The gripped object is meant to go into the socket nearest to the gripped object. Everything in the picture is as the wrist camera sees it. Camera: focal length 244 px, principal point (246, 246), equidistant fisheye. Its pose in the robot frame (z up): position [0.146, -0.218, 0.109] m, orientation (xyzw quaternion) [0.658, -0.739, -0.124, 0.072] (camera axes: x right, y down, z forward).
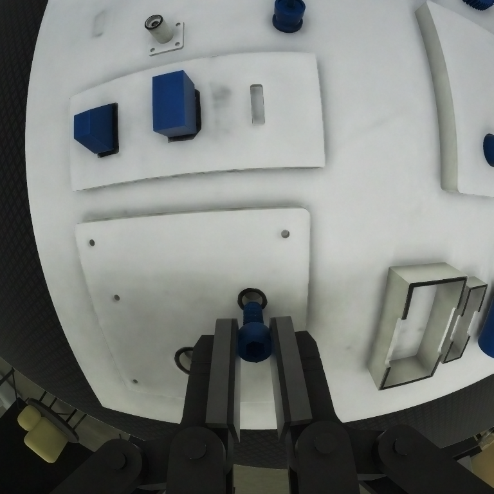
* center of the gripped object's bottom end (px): (252, 308)
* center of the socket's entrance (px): (252, 300)
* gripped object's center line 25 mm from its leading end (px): (254, 344)
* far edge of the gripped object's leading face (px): (252, 316)
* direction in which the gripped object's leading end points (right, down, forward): [-0.01, -0.26, 0.97]
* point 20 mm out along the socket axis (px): (250, 327)
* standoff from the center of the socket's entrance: 2.2 mm
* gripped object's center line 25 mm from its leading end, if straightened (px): (249, 345)
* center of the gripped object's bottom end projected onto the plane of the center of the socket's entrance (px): (252, 306)

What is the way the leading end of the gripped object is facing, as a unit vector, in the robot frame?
[-0.01, 0.07, -1.00]

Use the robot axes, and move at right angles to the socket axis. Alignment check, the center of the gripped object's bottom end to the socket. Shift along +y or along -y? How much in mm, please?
-y, 0.1 mm

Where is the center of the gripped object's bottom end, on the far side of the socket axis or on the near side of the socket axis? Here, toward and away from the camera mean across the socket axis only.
far side

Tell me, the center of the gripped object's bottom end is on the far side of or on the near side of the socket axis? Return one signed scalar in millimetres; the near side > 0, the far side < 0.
-2.7

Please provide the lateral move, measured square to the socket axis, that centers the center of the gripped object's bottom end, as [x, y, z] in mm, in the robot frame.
[2.8, -0.1, 0.0]

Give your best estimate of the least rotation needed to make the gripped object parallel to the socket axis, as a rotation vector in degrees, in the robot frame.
[-4, -1, 0]
